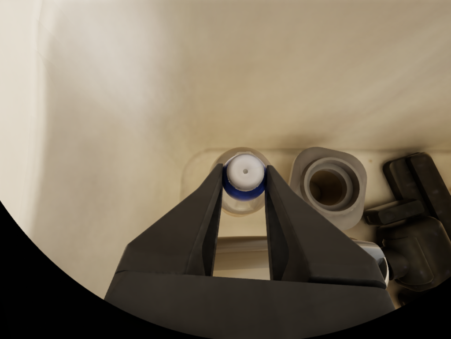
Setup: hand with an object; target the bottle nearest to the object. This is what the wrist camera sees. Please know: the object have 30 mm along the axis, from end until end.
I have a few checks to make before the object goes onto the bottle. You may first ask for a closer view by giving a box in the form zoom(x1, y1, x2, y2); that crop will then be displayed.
zoom(180, 120, 300, 240)
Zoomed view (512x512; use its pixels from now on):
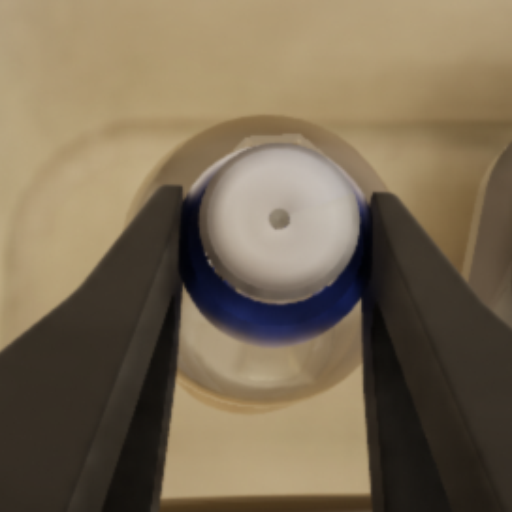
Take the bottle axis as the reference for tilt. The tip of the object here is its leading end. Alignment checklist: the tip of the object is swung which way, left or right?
right
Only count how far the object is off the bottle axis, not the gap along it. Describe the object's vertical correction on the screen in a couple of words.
Move it up
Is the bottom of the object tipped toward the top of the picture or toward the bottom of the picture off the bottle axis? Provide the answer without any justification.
up
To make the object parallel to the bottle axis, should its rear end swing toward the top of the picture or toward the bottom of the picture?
up
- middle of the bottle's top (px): (277, 198)
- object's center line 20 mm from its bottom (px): (276, 233)
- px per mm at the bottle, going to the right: 6.7
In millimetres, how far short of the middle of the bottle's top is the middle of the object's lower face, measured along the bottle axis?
Unclear from nearly end-on: probably 0 to 15 mm. A look from the side would help.
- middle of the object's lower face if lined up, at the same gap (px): (279, 191)
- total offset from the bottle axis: 9.5 mm
